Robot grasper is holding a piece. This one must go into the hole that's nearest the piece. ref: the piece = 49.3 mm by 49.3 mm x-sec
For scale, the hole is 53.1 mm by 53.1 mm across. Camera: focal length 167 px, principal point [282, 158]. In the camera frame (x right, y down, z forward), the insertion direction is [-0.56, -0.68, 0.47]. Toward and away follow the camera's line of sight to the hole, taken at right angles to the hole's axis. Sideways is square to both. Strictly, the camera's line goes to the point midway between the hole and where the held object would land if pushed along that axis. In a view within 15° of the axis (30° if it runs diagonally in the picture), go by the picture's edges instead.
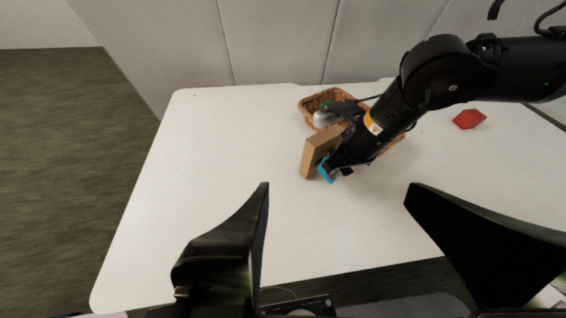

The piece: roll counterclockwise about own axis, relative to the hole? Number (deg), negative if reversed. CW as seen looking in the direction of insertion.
-12.9
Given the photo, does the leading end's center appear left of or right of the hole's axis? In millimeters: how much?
Can't tell exactly from this view: somewhere between 9.0 mm left and 1.0 mm right. A closer look or another angle would help.
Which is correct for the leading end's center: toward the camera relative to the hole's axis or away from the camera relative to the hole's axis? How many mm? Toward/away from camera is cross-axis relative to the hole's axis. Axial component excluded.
Hard to tell from this view: probably between 31.0 mm toward and 1.0 mm toward. A closer look or another angle would help.
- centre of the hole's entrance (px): [324, 156]
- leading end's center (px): [327, 159]
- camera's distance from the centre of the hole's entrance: 41.9 cm
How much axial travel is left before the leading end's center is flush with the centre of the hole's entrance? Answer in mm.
Hard to tell from this far: roughly 4 to 47 mm. A closer look would help.
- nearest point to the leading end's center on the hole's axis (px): [328, 159]
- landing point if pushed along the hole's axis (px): [323, 155]
